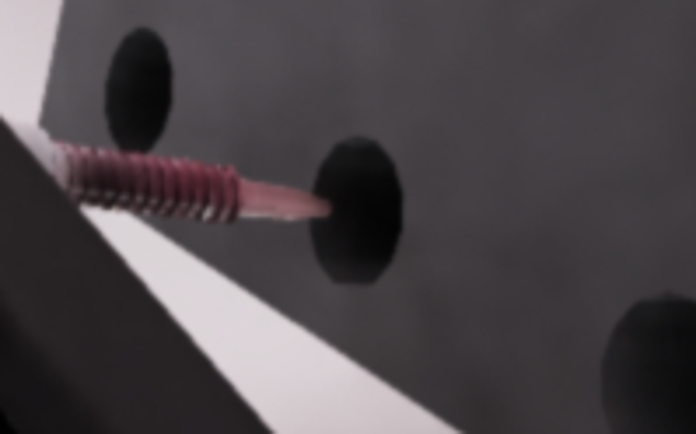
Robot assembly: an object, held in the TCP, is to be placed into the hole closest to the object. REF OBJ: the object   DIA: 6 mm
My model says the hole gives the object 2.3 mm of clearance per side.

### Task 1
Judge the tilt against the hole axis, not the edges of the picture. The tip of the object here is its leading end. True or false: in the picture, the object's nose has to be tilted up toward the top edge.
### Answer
True

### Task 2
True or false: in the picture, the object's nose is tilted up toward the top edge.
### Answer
False

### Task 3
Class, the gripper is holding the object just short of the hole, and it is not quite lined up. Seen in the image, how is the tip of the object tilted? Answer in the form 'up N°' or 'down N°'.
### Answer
down 3°

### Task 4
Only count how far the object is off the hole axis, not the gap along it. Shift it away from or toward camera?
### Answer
Away
